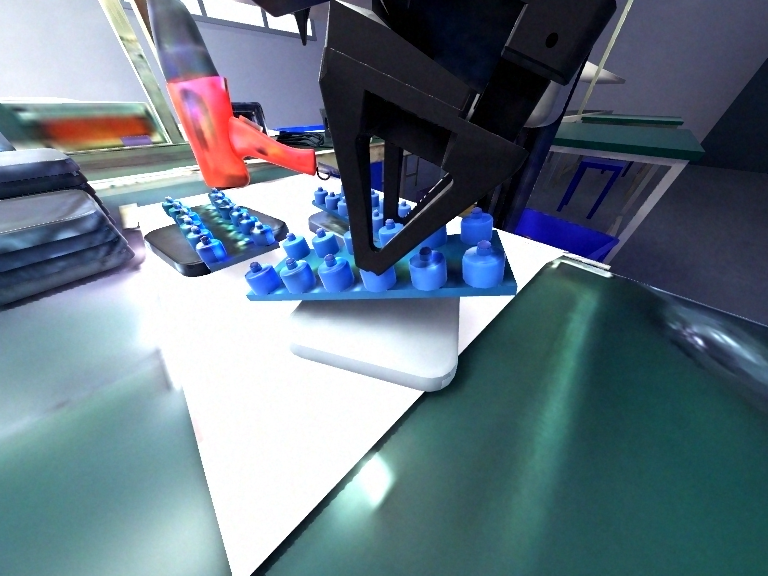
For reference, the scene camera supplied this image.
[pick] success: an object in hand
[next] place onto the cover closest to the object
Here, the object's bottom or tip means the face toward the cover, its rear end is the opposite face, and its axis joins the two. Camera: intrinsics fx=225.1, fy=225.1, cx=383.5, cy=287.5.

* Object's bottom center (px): x=371, y=270
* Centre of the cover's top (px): x=383, y=295
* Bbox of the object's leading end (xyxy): [249, 237, 516, 301]
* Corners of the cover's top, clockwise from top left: x=344, y=248, x=461, y=266, x=457, y=386, x=270, y=336
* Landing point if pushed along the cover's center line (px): x=372, y=295

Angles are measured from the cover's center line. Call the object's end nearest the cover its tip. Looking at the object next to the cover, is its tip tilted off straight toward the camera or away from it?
Its tip is tilted off toward the camera.

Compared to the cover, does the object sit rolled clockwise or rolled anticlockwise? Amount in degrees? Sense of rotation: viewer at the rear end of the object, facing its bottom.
Anticlockwise, 3°

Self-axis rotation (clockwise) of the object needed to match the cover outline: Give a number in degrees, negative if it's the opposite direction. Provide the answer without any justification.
3

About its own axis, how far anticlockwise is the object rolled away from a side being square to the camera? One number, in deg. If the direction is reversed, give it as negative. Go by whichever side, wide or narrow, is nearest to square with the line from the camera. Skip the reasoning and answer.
-24

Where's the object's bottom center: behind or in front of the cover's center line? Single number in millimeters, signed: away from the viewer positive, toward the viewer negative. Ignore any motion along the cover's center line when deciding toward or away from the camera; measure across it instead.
-0.3

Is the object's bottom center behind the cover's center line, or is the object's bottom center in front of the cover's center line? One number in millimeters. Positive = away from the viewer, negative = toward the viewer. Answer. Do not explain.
-0.3

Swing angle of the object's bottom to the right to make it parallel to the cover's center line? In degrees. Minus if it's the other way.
-13

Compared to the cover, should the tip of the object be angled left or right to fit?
Left.
